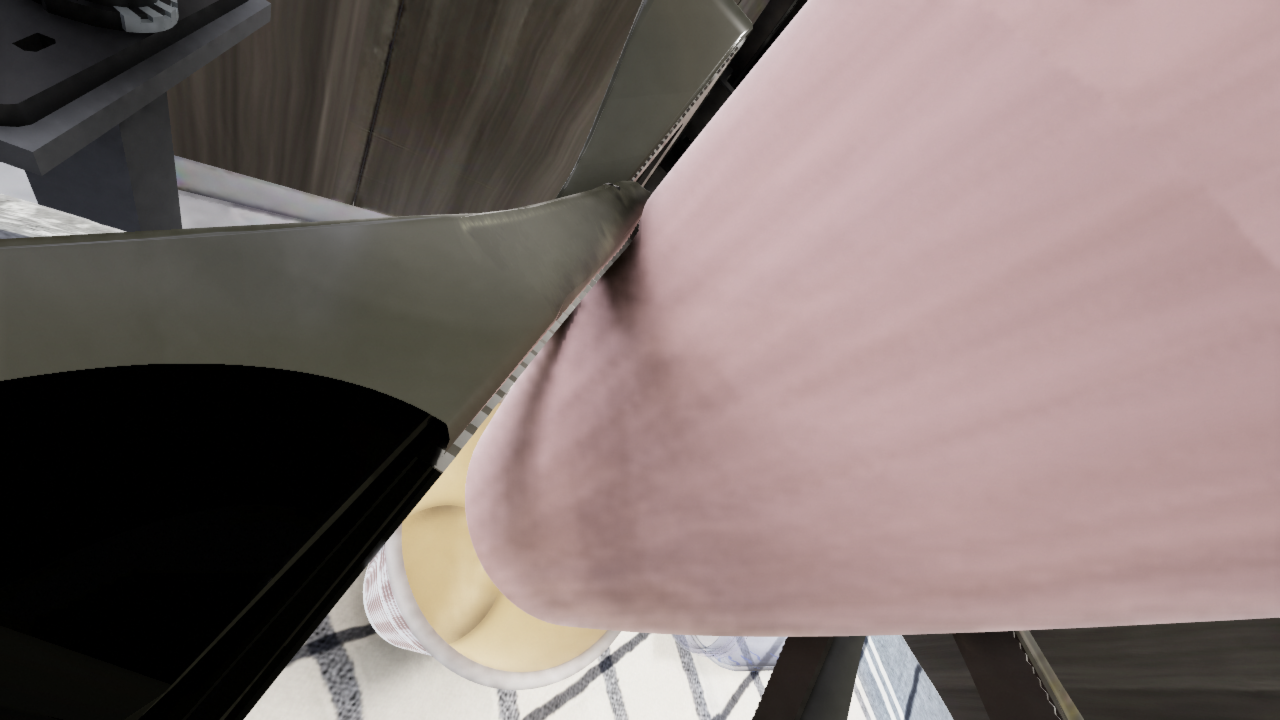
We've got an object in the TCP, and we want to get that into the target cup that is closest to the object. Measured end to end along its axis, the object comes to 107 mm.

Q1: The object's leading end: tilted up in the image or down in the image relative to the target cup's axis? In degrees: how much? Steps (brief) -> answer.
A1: Leading end at [575, 494]
50 mm back along its center line: [713, 417]
If it were straight, that would be at [712, 416]
The difference has a component of 0.8 px down in the image
At about 5.35 px/mm, that's 0.8 / 5.35 = 0.1 mm
Its rear end leans asin(0.1 / 50) = 0° that way
Answer: 0°
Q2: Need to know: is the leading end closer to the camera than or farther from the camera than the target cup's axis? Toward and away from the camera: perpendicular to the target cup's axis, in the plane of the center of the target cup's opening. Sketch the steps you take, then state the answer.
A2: Leading end at [575, 494], target cup at [545, 511]
Gap along the axis ≈ 8.0 mm
Pushed straight in, it lands at [560, 503]
Its miss has a component of 16.9 px farther from the camera
Scale that way ≈ 3.29 px/mm
Offset = 16.9 / 3.29 = 5.1 mm
Answer: farther
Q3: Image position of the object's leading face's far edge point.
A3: [641, 456]
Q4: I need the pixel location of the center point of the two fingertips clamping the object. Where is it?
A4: [779, 364]
